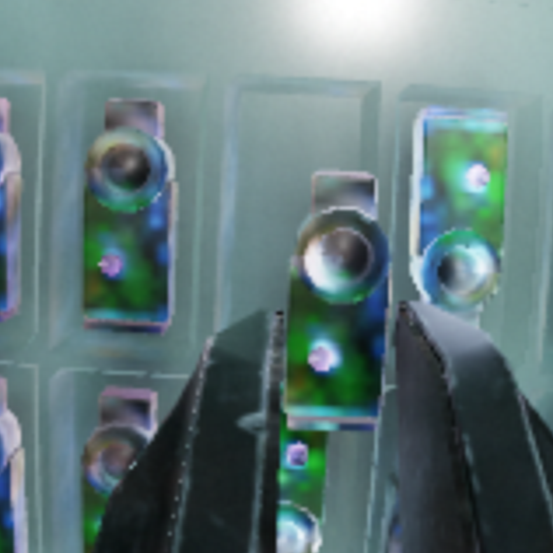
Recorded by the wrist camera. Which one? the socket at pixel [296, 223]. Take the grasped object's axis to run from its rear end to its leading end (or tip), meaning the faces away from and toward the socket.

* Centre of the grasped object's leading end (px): (336, 293)
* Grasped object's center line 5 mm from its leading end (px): (338, 302)
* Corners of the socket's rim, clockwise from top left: (226, 73), (381, 81), (364, 370), (212, 363)
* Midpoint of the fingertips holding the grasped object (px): (336, 315)
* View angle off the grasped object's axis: 13 deg
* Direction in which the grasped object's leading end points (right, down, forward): [0.02, -0.15, 0.99]
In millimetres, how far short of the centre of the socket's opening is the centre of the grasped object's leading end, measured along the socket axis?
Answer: Can't tell exactly when looking along the axis: roughly 1 to 13 mm. A side view would help.
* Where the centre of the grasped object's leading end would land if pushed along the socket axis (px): (333, 288)
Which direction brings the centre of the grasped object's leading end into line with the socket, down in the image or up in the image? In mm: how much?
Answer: Up, 9.1 mm
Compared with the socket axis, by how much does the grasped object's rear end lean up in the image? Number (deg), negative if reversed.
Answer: -5
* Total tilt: 5 deg
